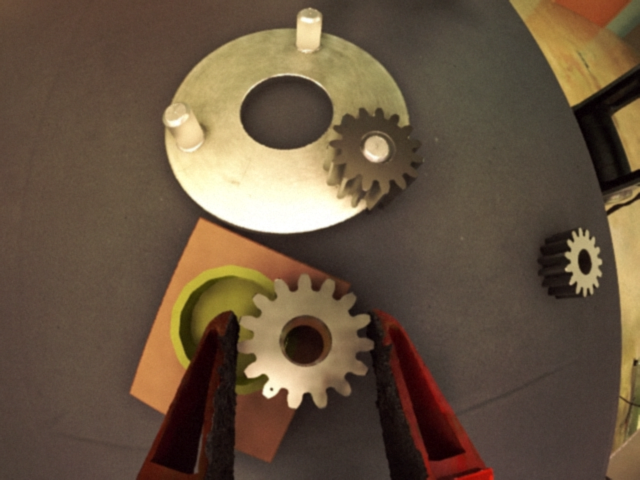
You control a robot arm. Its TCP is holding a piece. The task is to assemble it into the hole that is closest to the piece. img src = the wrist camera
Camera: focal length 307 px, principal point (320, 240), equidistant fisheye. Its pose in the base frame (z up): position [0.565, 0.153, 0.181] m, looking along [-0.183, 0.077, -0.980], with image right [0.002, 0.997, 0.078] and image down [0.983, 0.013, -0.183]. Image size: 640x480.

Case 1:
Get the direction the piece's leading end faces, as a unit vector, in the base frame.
[0.20, 0.00, -0.98]

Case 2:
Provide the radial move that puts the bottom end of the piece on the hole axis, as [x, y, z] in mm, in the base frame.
[-3.6, -29.1, 0.0]

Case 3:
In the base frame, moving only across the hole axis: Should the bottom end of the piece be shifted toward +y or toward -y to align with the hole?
-y

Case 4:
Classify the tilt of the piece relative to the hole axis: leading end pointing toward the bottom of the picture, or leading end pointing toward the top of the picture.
Down

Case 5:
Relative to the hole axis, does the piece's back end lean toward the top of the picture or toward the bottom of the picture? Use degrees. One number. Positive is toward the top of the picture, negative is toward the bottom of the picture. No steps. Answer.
11.6

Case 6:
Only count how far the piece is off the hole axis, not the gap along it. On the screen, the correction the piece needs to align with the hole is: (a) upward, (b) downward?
(a) upward

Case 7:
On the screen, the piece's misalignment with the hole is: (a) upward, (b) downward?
(b) downward

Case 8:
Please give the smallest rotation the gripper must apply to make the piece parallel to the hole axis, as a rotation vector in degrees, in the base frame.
[0, 12, 0]

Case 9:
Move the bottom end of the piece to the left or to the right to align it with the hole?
Left

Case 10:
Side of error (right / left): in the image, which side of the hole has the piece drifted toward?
Right

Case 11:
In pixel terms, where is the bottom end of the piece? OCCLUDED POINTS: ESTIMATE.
(303, 344)

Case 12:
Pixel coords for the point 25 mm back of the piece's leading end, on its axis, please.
(305, 340)

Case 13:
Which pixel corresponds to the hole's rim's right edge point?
(287, 333)

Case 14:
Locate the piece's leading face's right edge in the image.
(359, 343)

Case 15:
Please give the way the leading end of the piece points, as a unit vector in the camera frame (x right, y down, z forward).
[-0.07, 0.38, 0.92]

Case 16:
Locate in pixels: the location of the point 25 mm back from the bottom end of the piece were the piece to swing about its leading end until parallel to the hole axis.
(306, 357)
